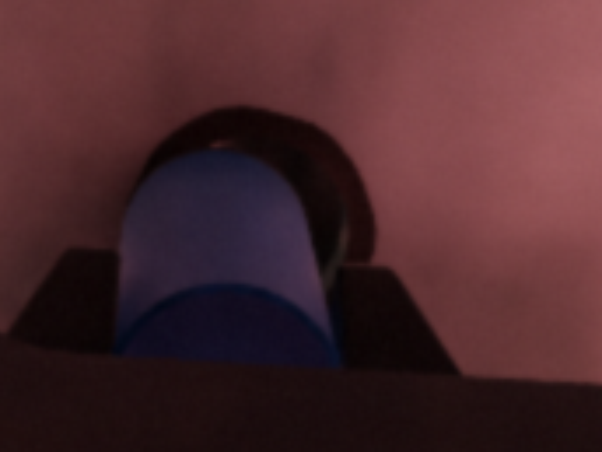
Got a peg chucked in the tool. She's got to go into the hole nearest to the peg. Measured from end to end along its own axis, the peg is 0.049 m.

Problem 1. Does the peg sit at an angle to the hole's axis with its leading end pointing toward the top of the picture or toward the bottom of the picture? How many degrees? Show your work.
Leading end at (214, 237)
30 mm back along its center line: (219, 325)
If it were straight, that would be at (221, 320)
The difference has a component of 5.5 px toward the bottom of the picture
At about 13.31 px/mm, that's 5.5 / 13.31 = 0.4 mm
Its tail end leans asin(0.4 / 30) = 1° that way, so its leading end points toward the top of the picture
=> up, 1 deg

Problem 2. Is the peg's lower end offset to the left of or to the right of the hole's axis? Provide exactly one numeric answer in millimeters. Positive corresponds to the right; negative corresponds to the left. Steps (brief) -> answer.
Leading end at (214, 237), hole at (250, 234)
Gap along the axis ≈ 1.2 mm
Pushed straight in, it lands at (214, 234)
Its miss has a component of 36.0 px to the left
Scale that way ≈ 11.48 px/mm
Offset = 36.0 / 11.48 = 3.1 mm
=> -3.1

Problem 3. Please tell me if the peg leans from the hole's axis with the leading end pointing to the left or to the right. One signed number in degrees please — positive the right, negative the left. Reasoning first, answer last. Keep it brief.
Leading end at (214, 237)
30 mm back along its center line: (219, 325)
If it were straight, that would be at (221, 320)
The difference has a component of 1.8 px to the left
At about 13.51 px/mm, that's 1.8 / 13.51 = 0.1 mm
Its tail end leans asin(0.1 / 30) = 0° that way
=> 0
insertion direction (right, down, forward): [-0.05, -0.07, 1.00]
